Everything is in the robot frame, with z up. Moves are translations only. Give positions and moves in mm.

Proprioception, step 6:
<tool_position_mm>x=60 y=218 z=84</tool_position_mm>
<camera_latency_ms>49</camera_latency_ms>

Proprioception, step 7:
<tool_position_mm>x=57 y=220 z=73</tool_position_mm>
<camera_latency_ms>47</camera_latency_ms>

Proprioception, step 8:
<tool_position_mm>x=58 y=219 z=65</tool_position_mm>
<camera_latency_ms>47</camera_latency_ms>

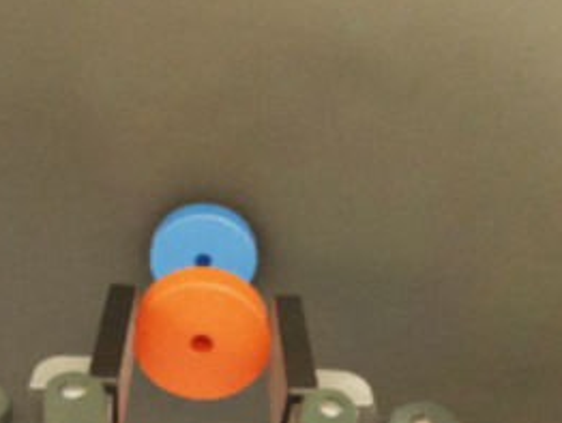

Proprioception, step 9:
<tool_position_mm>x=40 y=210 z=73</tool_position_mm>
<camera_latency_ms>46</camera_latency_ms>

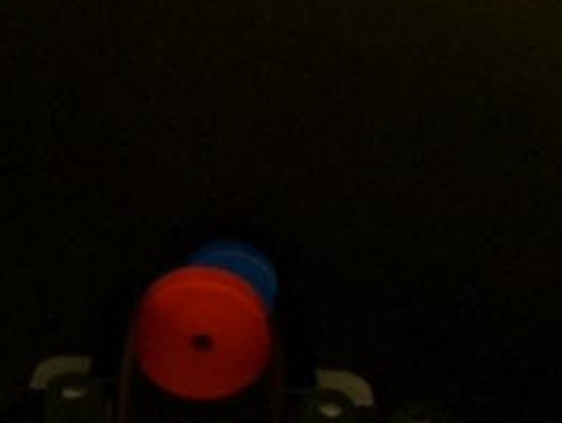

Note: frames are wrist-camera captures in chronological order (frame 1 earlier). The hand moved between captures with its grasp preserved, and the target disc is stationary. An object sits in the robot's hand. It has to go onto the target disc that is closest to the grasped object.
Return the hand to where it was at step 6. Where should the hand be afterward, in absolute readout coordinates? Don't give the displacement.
x=60 y=218 z=84

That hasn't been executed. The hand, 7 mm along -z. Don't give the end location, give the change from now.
x=0 y=0 z=-7
